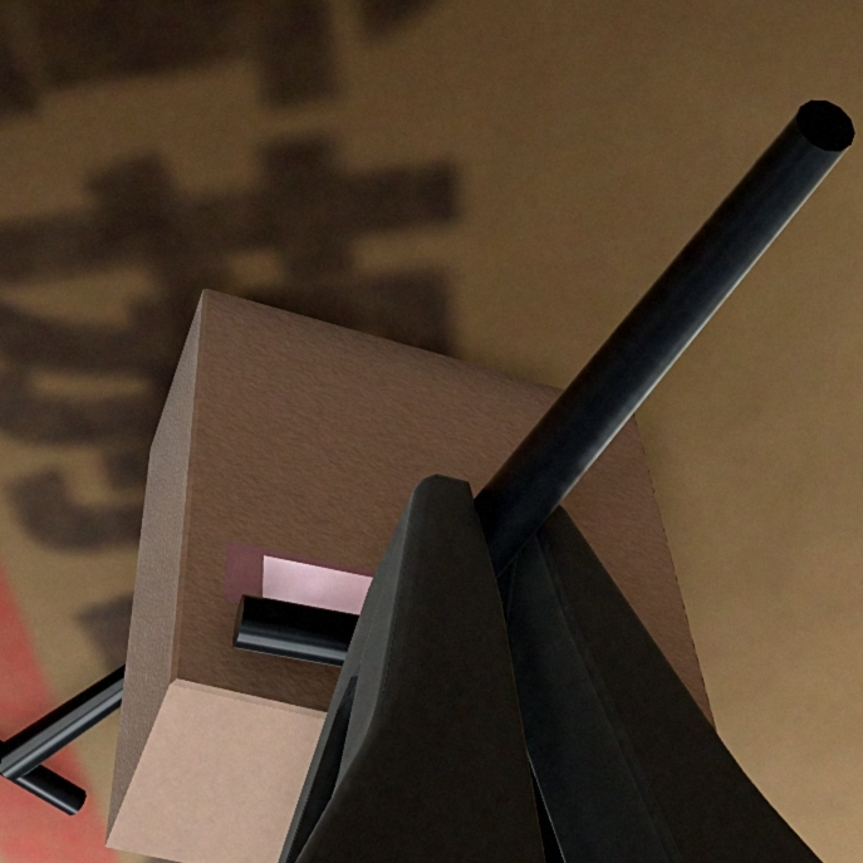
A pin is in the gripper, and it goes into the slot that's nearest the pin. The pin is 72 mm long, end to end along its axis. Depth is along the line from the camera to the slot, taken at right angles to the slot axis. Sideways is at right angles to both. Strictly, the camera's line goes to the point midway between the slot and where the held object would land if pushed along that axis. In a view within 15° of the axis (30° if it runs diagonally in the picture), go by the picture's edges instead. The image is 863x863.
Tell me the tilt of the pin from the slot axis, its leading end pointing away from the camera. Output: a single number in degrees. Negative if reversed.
24
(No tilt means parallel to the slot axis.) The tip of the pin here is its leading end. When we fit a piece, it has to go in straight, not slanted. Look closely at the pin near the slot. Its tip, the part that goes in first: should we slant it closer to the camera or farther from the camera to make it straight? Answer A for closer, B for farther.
A
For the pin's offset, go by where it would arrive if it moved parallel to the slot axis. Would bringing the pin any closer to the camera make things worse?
Yes
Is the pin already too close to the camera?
Yes
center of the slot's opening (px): (412, 615)
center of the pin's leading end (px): (387, 658)
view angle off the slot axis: 51°
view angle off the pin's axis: 25°
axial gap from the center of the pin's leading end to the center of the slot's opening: 4 mm
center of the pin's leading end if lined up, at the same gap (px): (429, 584)
